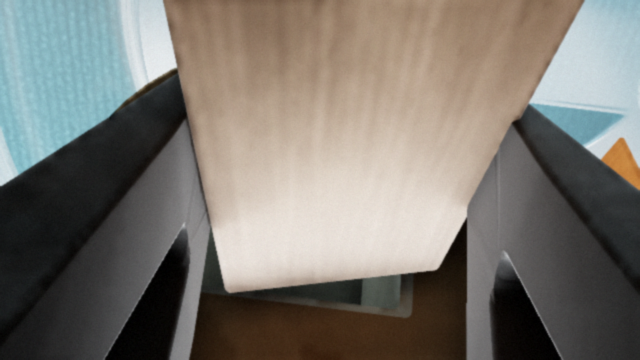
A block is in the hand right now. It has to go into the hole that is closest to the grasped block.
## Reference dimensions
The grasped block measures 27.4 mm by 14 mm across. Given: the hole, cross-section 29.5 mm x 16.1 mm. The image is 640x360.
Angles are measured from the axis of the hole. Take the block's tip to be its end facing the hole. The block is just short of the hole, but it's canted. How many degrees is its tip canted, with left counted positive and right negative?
-6.0°
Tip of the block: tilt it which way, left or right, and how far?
6.0° to the left
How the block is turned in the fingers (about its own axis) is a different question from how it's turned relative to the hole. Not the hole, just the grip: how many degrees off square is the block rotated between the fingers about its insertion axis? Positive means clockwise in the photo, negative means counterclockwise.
-12.1°
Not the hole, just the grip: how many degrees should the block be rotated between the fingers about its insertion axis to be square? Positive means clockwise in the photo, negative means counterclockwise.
12.1°
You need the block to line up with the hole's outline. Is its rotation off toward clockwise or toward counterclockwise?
It's off toward counterclockwise.
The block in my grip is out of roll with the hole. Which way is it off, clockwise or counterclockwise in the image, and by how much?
Counterclockwise, by 12.4°.
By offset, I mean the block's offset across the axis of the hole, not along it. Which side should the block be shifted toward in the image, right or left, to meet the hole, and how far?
Left, 3.5 mm
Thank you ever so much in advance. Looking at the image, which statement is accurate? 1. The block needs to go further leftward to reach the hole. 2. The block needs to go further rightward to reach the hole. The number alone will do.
1
